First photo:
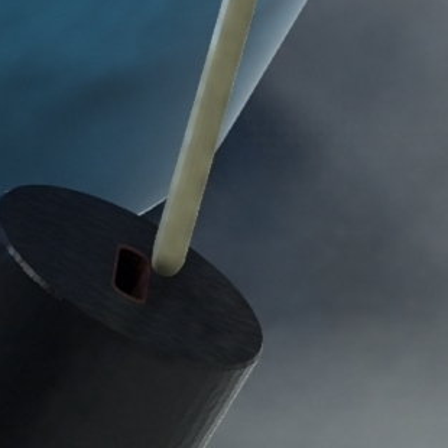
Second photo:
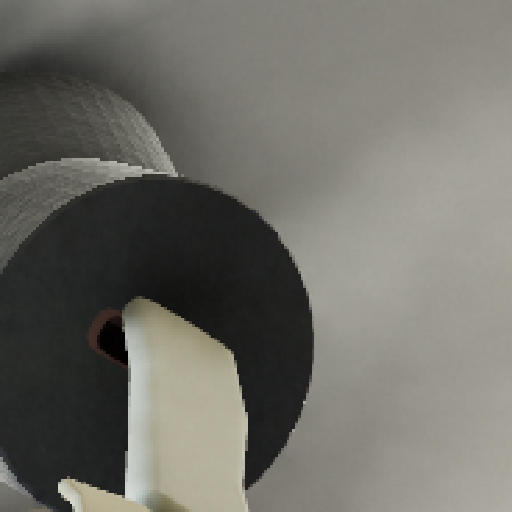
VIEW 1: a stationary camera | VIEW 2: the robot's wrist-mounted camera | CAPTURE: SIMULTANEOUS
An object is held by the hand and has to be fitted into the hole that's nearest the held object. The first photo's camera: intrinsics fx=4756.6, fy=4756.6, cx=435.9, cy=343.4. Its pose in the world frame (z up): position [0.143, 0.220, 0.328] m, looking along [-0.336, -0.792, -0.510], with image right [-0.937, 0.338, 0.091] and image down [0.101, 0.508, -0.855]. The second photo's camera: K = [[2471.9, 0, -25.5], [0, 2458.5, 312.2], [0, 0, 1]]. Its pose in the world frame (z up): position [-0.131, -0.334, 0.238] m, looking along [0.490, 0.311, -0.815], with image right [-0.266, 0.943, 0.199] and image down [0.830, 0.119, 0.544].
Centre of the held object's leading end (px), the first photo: (162, 275)
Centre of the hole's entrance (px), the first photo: (131, 273)
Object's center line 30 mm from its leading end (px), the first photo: (231, 31)
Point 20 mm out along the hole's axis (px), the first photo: (212, 136)
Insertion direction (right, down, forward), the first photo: [-0.50, 0.79, 0.35]
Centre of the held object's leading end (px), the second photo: (177, 332)
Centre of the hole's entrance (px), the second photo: (152, 357)
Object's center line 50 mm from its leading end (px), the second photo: (210, 454)
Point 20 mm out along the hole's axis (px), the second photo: (241, 393)
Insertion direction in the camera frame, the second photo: [-0.34, -0.14, 0.93]
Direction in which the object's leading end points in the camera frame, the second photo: [0.03, -0.18, 0.98]
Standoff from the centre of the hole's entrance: 1.7 mm
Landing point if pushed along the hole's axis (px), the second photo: (170, 329)
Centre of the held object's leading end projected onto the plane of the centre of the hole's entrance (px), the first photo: (155, 286)
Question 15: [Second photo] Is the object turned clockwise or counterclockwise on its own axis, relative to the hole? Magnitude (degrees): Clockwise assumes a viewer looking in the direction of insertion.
Clockwise, 1°
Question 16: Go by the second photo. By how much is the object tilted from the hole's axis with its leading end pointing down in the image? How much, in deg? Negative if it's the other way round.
-10
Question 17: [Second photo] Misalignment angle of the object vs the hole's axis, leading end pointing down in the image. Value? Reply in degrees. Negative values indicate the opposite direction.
-10
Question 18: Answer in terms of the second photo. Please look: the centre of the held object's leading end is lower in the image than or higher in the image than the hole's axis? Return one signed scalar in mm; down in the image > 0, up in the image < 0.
-3.2
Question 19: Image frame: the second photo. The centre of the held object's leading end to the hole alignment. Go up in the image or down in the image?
Down
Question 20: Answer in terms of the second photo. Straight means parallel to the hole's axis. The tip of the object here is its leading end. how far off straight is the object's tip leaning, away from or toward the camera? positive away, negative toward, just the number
+19°
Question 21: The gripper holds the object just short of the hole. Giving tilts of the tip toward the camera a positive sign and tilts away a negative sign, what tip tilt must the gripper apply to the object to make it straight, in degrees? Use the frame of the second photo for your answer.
+19°
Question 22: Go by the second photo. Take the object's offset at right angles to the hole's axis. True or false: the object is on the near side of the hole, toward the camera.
False
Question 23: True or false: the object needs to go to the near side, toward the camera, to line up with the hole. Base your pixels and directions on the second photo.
True
